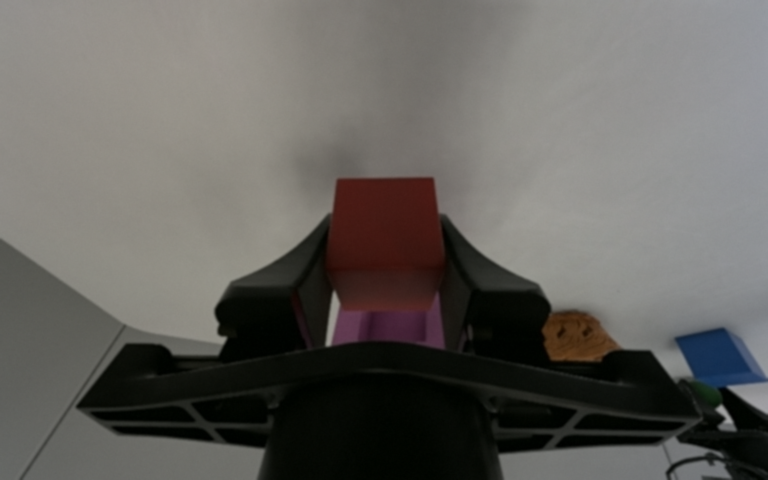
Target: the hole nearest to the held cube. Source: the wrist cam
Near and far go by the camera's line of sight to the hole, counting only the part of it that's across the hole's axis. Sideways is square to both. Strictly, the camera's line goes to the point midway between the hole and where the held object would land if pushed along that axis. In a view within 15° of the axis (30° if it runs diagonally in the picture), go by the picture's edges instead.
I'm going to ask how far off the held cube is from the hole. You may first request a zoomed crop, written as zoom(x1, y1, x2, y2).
zoom(300, 150, 540, 390)
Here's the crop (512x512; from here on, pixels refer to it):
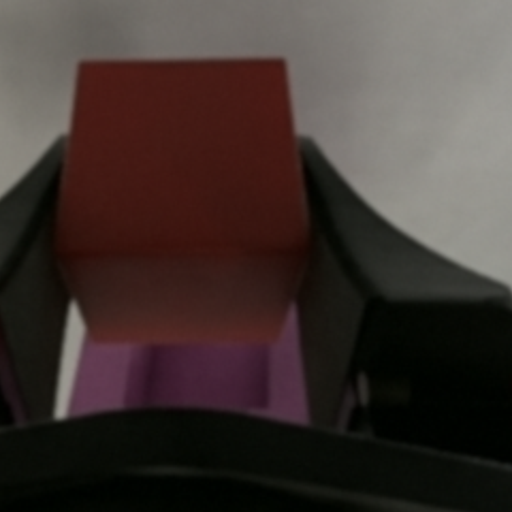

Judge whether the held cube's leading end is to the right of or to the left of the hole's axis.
Right

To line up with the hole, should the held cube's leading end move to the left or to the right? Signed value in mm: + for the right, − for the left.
-6.0

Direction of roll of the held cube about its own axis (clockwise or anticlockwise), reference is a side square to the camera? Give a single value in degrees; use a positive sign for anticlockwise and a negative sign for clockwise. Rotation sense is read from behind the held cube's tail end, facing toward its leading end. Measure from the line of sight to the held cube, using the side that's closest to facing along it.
-1

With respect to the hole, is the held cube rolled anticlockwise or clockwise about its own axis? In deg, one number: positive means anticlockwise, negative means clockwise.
5

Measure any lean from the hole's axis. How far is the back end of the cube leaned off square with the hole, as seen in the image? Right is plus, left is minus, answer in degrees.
10°

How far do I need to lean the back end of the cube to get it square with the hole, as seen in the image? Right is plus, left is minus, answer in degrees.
-10°

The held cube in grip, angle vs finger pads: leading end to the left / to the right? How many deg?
0 degrees

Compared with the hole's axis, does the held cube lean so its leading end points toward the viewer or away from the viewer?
Away

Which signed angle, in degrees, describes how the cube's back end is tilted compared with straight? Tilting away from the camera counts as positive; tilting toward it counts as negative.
-11°

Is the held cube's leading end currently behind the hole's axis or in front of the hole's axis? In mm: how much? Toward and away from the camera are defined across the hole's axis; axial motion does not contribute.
In front, 8.3 mm

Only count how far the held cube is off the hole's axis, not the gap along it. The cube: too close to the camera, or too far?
Too close

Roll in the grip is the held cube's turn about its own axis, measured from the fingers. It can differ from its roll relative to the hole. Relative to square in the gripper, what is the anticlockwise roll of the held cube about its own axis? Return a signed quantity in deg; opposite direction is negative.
1

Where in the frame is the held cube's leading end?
[184, 256]

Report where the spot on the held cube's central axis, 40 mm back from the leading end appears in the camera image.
[182, 167]

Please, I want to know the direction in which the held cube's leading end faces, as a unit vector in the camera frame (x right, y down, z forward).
[0.02, 0.55, 0.84]

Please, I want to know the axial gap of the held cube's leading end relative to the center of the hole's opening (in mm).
55.0 mm

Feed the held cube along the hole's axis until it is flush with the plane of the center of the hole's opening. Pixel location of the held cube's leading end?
[225, 347]

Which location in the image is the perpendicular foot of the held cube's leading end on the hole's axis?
[153, 243]

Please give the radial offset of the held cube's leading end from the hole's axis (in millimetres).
10.3 mm
